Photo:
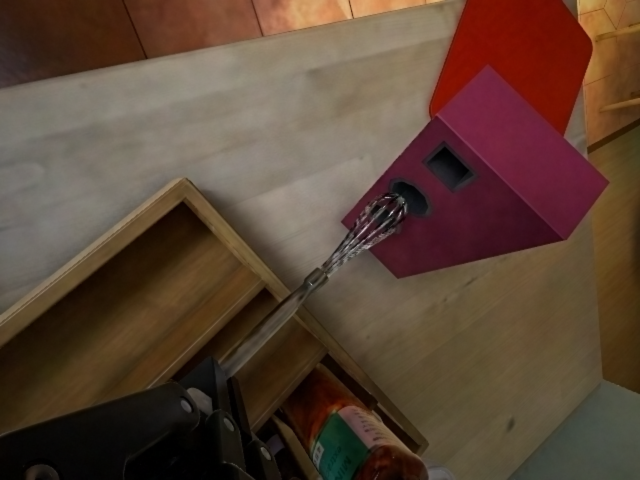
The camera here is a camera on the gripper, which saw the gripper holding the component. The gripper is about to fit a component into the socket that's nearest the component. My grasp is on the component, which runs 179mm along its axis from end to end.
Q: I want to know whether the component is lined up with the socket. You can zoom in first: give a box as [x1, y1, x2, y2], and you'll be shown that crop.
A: [280, 160, 430, 310]
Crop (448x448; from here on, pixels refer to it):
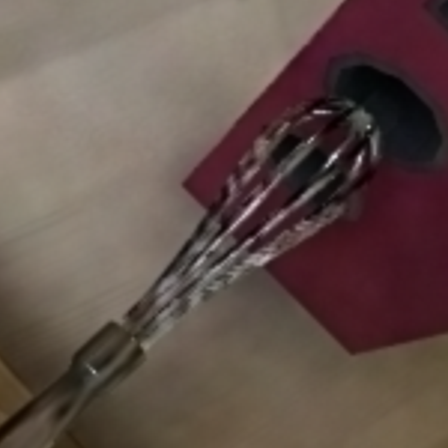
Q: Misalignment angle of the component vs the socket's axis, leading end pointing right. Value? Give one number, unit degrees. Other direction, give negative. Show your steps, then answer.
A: Leading end at [362, 114]
50 mm back along its center line: [152, 317]
If it were straight, that would be at [159, 323]
The difference has a component of 8.9 px left
At about 6.46 px/mm, that's 8.9 / 6.46 = 1.4 mm
Its tail end leans asin(1.4 / 50) = 2° that way, so its leading end points right
Answer: 2
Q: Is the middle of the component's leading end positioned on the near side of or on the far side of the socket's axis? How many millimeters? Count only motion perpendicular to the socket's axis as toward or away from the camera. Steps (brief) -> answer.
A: Leading end at [362, 114], socket at [386, 114]
Gap along the axis ≈ 2.0 mm
Pushed straight in, it lands at [370, 107]
Its miss has a component of 5.2 px to the far side
Scale that way ≈ 3.06 px/mm
Offset = 5.2 / 3.06 = 1.7 mm
Answer: 1.7 mm to the far side
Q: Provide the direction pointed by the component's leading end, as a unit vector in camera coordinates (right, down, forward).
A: [0.71, -0.66, 0.24]
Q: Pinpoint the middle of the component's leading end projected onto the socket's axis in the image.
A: [379, 122]
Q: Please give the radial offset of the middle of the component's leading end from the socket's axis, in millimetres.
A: 3.3
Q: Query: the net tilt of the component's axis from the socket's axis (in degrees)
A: 2
